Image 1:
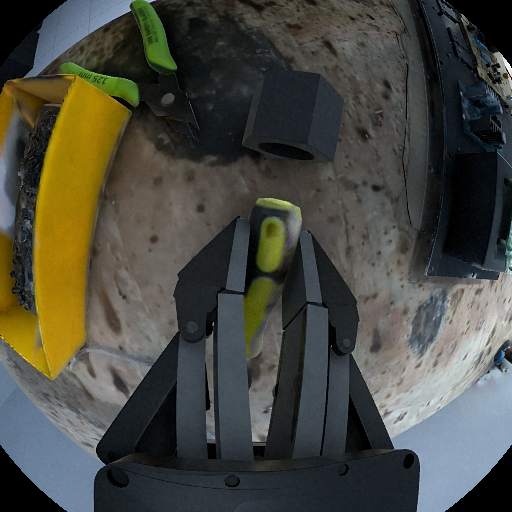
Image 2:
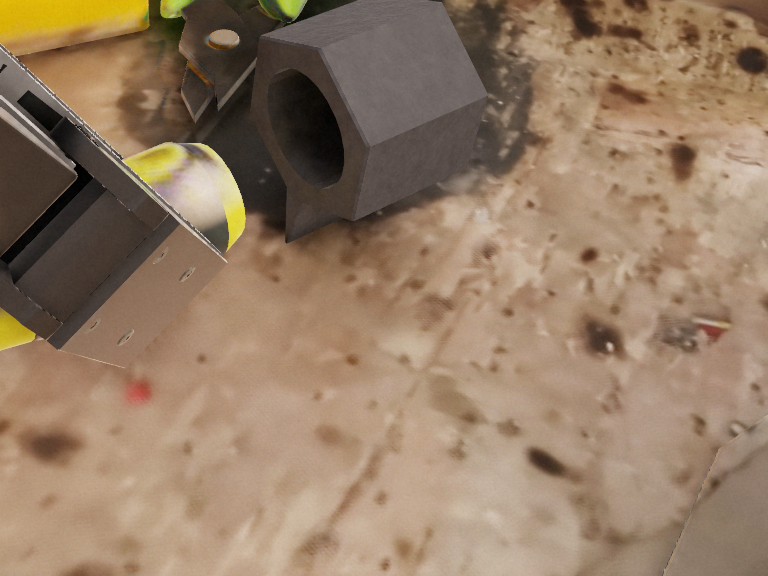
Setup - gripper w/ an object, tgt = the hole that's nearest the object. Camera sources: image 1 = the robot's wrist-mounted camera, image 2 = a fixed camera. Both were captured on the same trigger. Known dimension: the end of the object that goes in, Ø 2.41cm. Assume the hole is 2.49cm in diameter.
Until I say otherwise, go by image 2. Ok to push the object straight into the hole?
No. Shift the object 4 mm toward the top of the picture and 1 mm toward the viewer. Then push it straight in.
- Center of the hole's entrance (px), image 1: x=286, y=151
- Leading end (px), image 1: x=279, y=199
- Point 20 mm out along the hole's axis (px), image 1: x=276, y=196
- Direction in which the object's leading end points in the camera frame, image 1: [0.20, -0.94, -0.29]
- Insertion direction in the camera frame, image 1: [0.20, -0.94, -0.27]
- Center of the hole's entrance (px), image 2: x=304, y=129
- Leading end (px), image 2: x=222, y=187
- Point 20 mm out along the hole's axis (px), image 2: x=219, y=164
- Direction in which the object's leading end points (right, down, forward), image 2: [0.77, -0.41, 0.49]
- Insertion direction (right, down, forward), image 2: [0.77, -0.39, 0.50]
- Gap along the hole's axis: 21 mm
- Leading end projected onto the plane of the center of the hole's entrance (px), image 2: x=311, y=149
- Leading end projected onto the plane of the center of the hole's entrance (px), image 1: x=289, y=154
